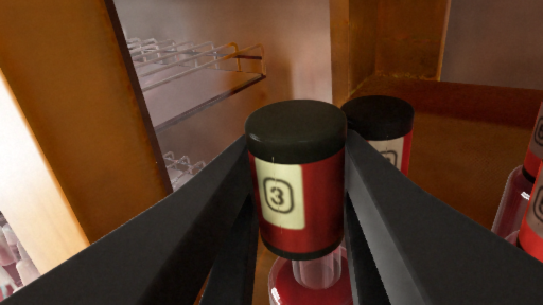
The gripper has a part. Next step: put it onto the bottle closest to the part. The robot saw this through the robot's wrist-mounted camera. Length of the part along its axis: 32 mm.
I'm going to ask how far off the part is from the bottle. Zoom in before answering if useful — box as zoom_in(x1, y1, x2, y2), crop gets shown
zoom_in(200, 75, 430, 305)
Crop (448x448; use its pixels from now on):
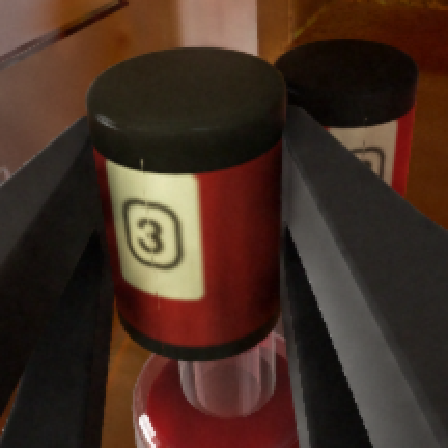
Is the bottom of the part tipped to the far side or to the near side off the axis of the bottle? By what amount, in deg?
near side, 1 degree
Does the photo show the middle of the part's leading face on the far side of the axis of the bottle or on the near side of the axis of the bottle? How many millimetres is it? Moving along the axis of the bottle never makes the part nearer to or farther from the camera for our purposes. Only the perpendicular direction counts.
far side, 1.5 mm
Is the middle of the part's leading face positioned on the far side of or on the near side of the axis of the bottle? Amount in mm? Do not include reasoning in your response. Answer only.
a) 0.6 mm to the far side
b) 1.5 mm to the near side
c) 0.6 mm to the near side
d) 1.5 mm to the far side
d
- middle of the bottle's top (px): (224, 319)
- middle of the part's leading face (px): (198, 299)
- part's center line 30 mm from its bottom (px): (184, 95)
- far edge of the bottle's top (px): (220, 285)
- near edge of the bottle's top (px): (227, 357)
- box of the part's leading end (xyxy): [117, 249, 281, 361]
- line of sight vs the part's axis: 48 degrees
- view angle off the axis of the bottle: 45 degrees
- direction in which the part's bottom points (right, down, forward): [0.09, 0.87, 0.49]
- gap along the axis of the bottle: 2.3 mm
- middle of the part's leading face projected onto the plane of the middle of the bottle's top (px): (199, 312)
